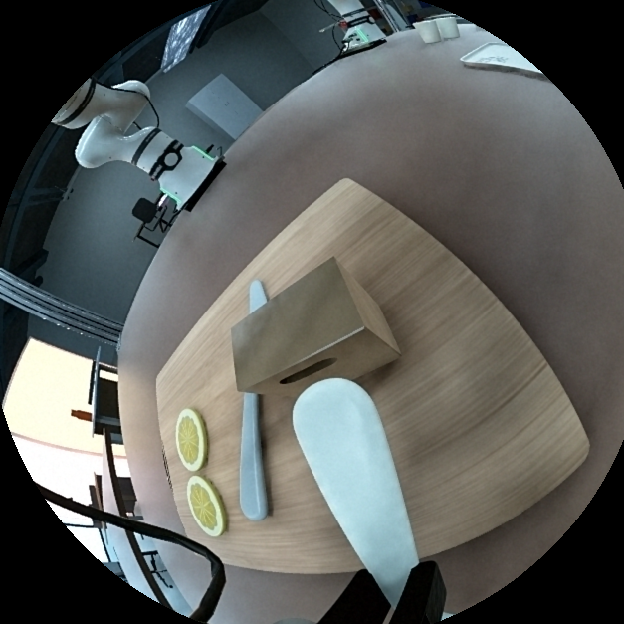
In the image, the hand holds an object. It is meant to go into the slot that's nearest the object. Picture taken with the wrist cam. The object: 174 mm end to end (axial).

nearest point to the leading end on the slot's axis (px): [313, 396]
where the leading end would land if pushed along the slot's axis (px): [309, 352]

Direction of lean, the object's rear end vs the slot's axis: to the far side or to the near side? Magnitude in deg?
6 degrees to the far side

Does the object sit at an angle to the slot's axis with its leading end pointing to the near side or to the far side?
near side
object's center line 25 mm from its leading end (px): [350, 468]
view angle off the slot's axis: 72 degrees

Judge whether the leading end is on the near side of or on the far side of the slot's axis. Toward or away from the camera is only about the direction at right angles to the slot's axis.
near side
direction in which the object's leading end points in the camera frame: [-0.33, -0.85, 0.42]
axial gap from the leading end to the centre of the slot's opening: 9.1 mm

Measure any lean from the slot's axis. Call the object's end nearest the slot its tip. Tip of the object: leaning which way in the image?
Left

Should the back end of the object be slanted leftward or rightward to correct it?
It should be slanted leftward.
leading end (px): [317, 382]
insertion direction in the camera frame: [-0.26, -0.82, 0.52]
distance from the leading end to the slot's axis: 17.5 mm
